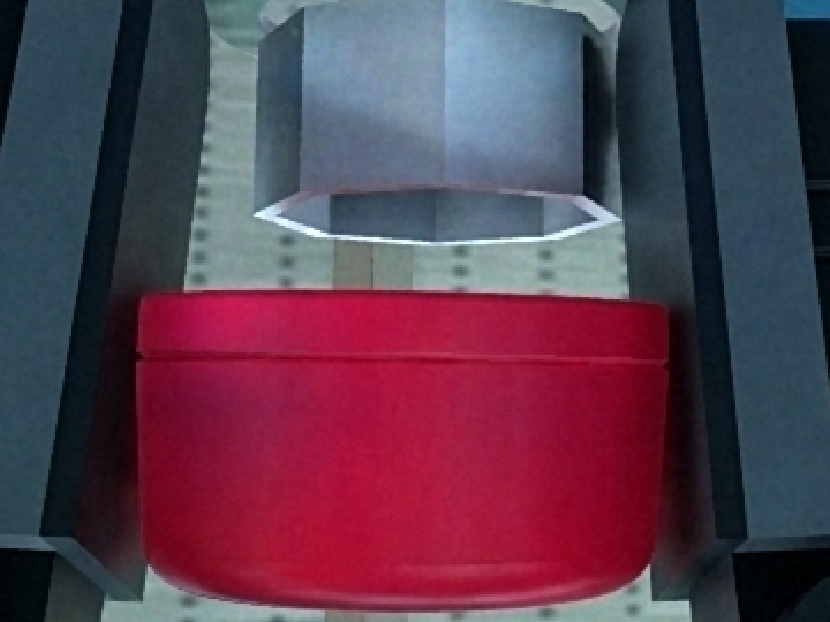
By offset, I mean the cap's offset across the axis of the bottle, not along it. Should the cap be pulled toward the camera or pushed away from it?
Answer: pushed
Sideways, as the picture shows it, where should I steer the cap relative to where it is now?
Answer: Further right
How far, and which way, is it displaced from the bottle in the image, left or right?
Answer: 2 mm left
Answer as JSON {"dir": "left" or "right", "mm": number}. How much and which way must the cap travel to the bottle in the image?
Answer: {"dir": "right", "mm": 2}
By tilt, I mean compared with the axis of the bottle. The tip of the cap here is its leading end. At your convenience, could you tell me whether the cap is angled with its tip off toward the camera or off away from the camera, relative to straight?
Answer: Toward
